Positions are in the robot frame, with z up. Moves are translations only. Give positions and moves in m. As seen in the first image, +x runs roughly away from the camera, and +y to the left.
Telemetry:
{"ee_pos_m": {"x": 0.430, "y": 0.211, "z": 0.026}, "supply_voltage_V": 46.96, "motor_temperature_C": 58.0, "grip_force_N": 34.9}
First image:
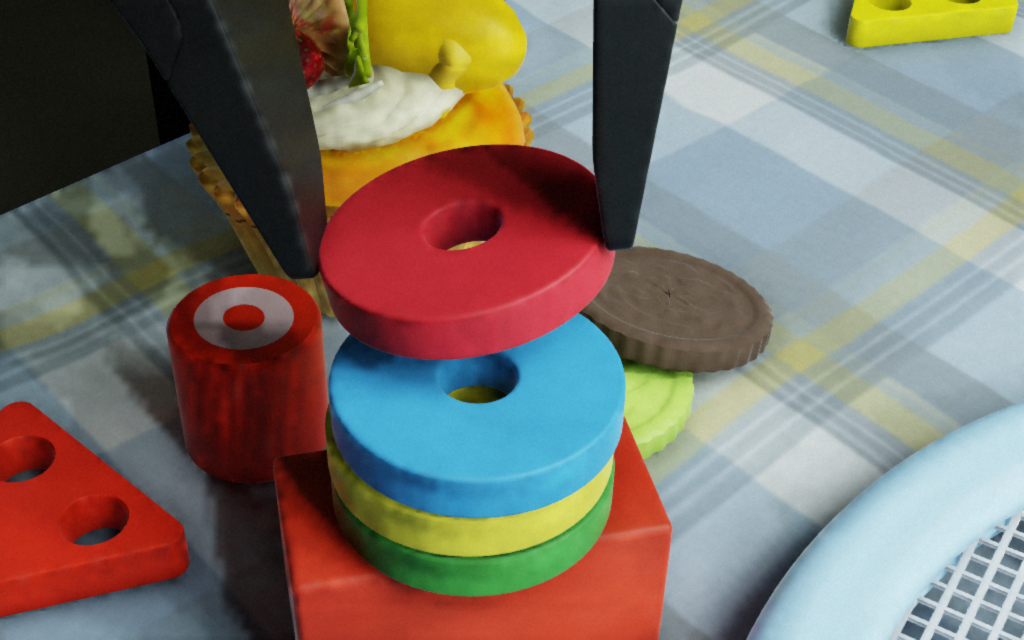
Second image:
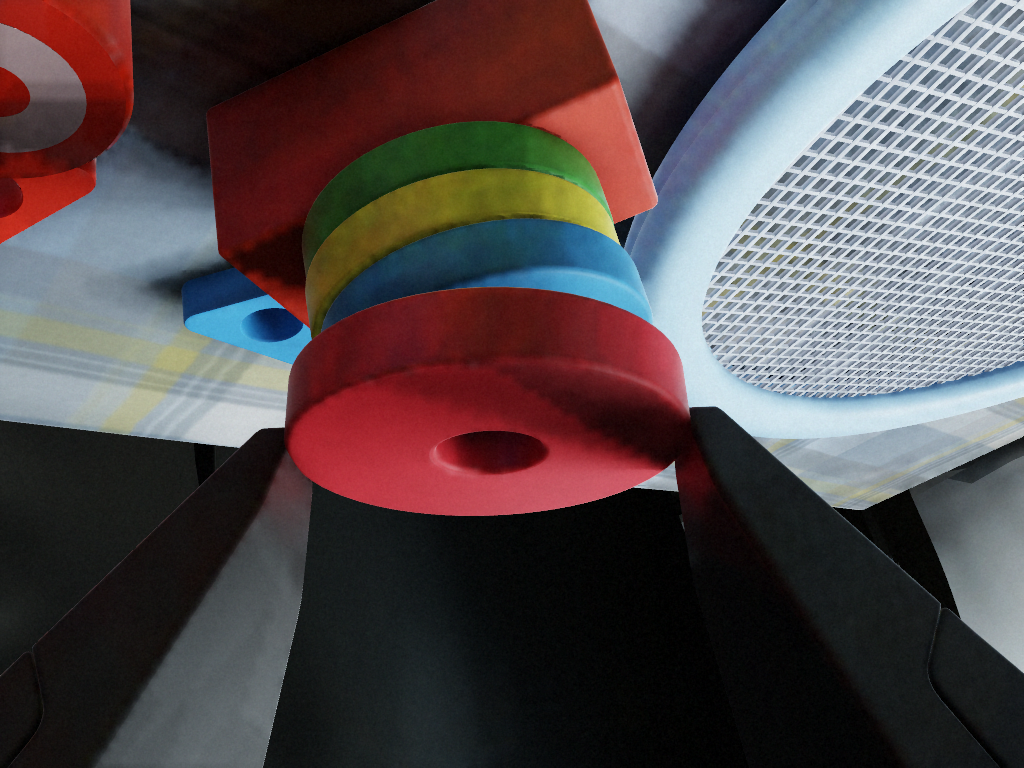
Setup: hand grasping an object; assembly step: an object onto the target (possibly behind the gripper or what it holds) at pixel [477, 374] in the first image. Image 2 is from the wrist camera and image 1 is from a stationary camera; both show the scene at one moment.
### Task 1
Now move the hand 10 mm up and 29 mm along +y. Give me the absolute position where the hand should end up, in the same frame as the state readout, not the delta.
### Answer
{"x": 0.430, "y": 0.240, "z": 0.036}
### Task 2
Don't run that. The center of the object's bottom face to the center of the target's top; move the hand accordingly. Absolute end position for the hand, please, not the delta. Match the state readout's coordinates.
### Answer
{"x": 0.416, "y": 0.209, "z": 0.016}
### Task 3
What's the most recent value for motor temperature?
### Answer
58.0 C
